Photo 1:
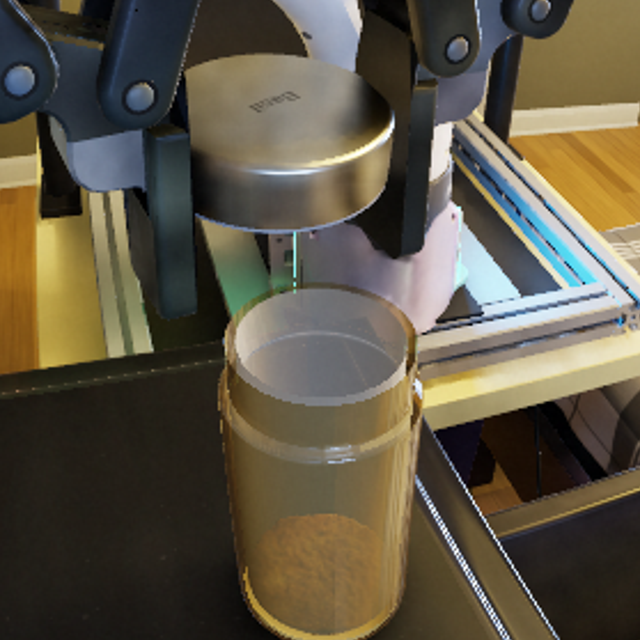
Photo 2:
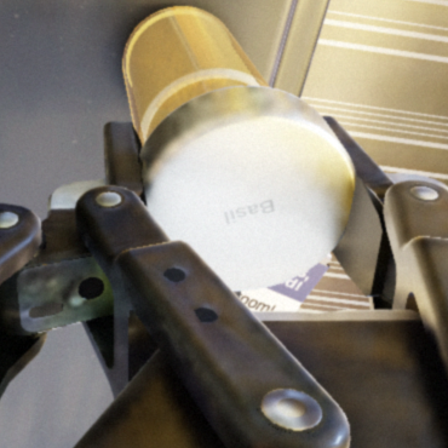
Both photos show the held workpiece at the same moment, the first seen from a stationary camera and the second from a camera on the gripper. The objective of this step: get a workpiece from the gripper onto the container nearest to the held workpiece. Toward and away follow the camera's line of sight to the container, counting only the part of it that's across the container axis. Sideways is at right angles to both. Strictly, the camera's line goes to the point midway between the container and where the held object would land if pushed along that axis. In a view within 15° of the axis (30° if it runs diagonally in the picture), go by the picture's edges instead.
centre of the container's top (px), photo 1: [320, 381]
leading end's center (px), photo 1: [271, 164]
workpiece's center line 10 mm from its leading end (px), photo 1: [273, 118]
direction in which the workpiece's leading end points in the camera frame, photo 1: [-0.18, 0.82, 0.54]
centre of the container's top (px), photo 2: [213, 141]
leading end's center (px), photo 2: [234, 175]
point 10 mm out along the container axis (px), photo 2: [220, 157]
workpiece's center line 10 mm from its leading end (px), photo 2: [245, 202]
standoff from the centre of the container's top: 44.9 mm
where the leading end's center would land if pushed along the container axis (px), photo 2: [200, 98]
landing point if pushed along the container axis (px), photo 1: [273, 349]

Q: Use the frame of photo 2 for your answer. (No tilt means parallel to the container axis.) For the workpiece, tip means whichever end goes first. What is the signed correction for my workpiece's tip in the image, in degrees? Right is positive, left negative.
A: -2°

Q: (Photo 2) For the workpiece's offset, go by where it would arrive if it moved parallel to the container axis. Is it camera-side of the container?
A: Yes.

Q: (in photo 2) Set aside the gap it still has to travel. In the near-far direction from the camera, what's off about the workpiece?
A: It's too near the camera.

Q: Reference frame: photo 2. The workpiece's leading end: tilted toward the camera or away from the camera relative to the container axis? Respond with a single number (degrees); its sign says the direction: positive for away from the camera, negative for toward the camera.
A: -4

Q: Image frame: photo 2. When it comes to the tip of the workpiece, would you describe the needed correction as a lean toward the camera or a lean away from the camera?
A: Away
